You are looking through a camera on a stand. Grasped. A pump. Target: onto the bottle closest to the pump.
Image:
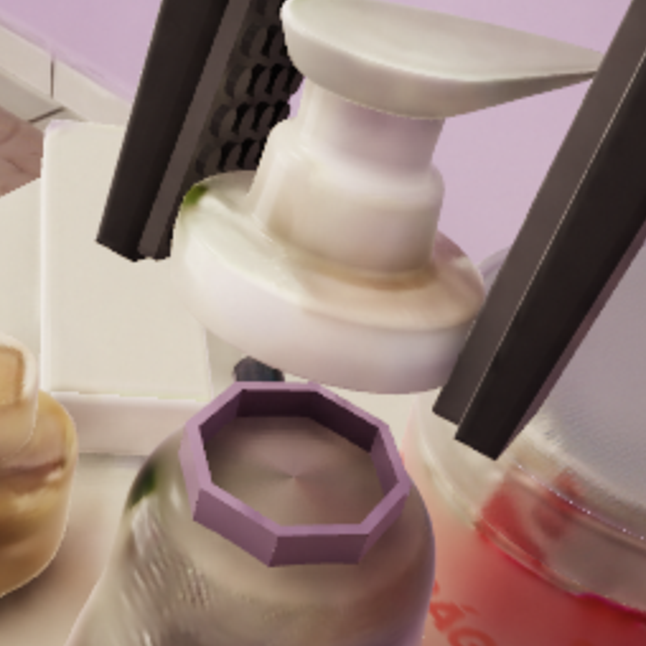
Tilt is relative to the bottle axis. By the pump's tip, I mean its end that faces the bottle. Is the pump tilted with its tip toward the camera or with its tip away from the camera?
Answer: It's tilted 11° with its tip toward the camera.
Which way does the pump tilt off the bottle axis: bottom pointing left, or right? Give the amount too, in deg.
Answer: 3° left
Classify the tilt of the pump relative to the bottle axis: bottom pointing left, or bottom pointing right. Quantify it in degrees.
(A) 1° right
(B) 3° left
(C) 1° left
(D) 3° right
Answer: B
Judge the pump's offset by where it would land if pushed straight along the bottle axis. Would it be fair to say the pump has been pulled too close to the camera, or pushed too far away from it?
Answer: pulled
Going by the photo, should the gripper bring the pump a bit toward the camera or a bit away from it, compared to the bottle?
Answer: A bit away from the camera, 5.1 mm.
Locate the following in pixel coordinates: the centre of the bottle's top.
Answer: (299, 453)
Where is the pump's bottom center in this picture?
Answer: (320, 311)
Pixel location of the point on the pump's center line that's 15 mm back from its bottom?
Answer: (367, 172)
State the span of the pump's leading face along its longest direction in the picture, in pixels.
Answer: 315
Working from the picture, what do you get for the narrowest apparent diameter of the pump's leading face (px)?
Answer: 134
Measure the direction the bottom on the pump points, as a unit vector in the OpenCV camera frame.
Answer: [-0.29, 0.81, 0.50]
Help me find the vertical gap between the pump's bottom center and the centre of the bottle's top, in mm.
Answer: 23.4
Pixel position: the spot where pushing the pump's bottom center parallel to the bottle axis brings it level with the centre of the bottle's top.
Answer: (276, 479)
